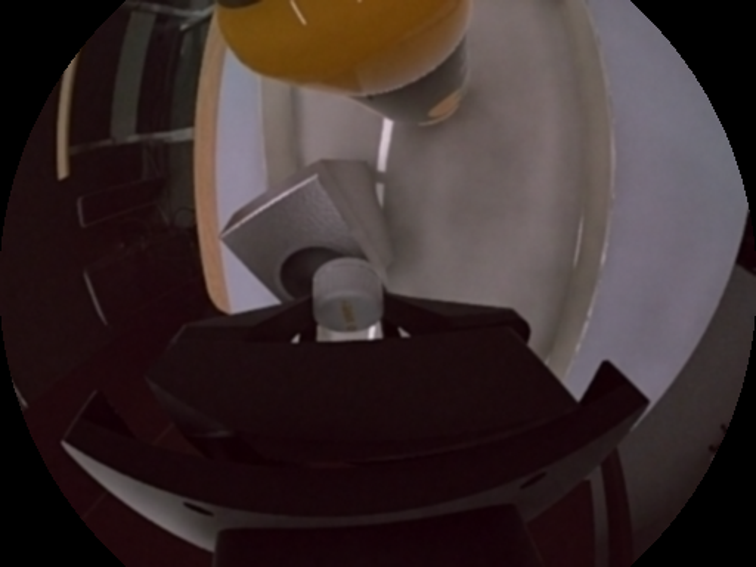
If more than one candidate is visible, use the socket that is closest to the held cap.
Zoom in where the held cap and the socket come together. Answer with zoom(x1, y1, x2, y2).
zoom(200, 130, 450, 380)
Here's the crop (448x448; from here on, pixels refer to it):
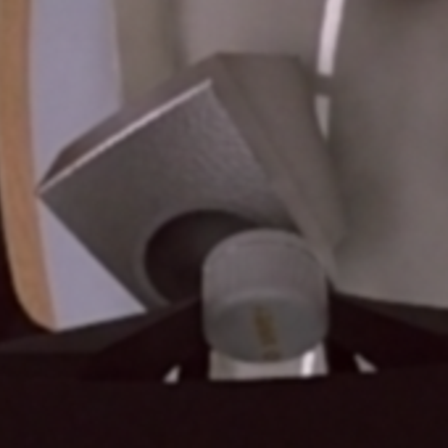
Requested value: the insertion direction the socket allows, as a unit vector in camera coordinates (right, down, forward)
[-0.14, -0.67, 0.73]
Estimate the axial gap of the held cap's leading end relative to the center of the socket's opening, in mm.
3 mm
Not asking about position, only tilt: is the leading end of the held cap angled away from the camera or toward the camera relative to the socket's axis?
Toward
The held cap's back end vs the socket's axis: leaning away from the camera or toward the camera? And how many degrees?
Away, 7°
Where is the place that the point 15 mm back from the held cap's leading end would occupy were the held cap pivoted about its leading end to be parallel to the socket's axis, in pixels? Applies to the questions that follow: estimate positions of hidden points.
(266, 315)
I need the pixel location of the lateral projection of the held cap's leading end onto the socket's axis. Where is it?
(210, 275)
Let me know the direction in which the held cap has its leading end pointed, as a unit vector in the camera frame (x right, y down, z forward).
[-0.11, -0.75, 0.65]
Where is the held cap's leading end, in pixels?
(263, 272)
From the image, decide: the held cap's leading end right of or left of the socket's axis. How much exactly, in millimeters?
Right, 14 mm
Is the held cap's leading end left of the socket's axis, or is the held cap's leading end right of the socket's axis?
Right
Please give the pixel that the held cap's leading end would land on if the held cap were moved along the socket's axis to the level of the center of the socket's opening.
(262, 264)
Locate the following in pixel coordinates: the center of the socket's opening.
(211, 266)
